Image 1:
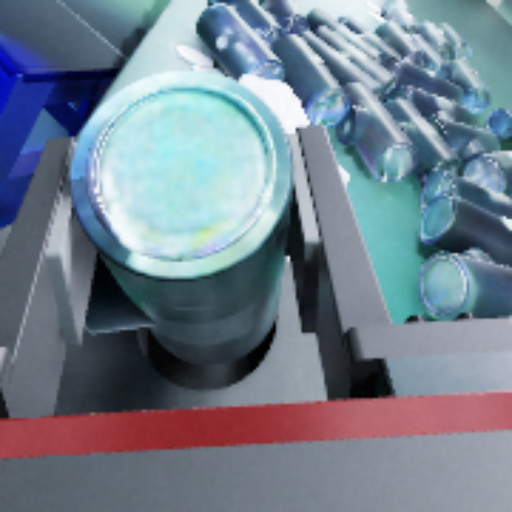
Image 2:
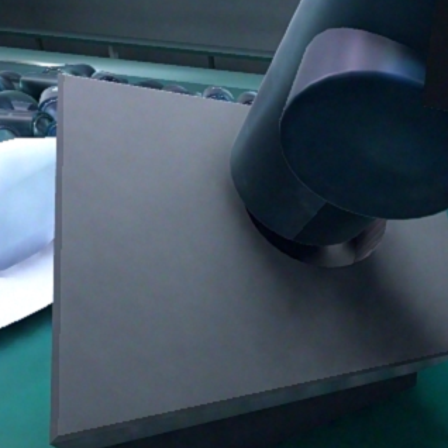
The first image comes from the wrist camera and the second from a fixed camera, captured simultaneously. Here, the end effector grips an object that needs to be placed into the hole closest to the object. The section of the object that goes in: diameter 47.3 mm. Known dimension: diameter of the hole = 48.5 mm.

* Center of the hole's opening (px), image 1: (206, 313)
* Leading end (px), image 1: (211, 291)
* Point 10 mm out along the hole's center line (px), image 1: (204, 305)
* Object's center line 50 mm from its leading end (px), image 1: (200, 248)
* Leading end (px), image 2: (307, 180)
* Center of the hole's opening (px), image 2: (321, 198)
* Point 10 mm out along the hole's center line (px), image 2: (332, 183)
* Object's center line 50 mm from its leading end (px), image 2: (388, 77)
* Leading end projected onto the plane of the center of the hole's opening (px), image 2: (304, 185)
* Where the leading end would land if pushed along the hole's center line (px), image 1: (211, 294)
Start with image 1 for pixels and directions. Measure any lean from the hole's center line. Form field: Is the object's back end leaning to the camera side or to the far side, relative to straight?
The back end leans 3° to the camera side.
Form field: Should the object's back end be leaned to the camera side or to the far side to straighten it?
The back end should be leaned 3° to the far side.
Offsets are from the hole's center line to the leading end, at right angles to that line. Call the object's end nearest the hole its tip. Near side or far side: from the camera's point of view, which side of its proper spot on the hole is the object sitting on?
Far side
